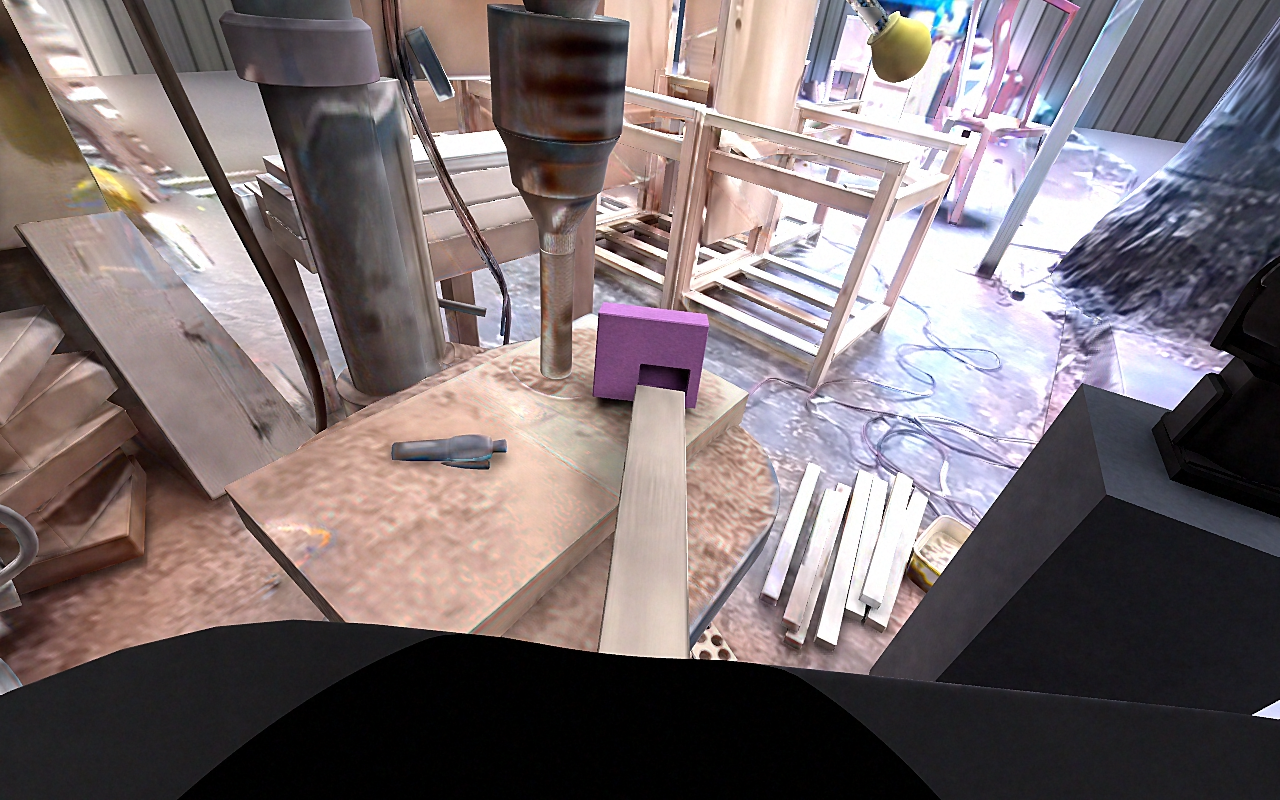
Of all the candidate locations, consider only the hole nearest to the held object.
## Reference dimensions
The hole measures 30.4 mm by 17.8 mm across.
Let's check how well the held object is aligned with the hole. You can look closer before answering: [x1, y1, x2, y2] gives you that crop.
[570, 310, 750, 490]
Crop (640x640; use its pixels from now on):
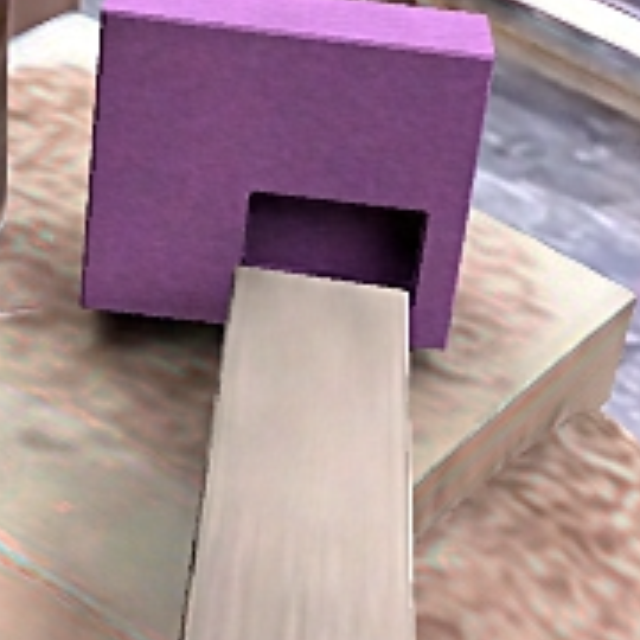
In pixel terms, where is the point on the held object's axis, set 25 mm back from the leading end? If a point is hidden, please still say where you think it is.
(308, 402)
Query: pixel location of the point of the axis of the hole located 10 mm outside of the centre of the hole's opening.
(331, 273)
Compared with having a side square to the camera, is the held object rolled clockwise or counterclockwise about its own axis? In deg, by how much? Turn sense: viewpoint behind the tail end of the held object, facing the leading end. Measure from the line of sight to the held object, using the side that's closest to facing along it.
6 deg clockwise
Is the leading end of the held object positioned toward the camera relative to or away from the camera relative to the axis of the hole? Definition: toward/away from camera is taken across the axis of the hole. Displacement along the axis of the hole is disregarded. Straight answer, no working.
away
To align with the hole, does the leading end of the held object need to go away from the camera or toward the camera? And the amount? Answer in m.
0.003 m toward
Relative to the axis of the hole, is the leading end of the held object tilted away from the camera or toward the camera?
toward
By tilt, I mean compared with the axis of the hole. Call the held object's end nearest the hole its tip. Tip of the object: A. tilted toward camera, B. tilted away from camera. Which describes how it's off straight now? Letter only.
A
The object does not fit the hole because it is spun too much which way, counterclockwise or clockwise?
clockwise
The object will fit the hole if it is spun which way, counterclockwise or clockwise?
counterclockwise
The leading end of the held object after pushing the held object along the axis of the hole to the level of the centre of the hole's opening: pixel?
(317, 264)
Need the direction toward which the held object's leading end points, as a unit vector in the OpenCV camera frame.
[0.06, -0.51, 0.86]
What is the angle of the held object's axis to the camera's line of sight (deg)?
31
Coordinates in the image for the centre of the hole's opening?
(332, 249)
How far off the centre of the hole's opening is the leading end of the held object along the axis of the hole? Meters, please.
0.021 m
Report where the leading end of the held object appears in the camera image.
(314, 317)
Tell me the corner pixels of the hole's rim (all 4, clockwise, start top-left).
(248, 190), (429, 211), (414, 308), (237, 287)
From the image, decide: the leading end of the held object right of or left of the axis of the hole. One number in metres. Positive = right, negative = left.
-0.002
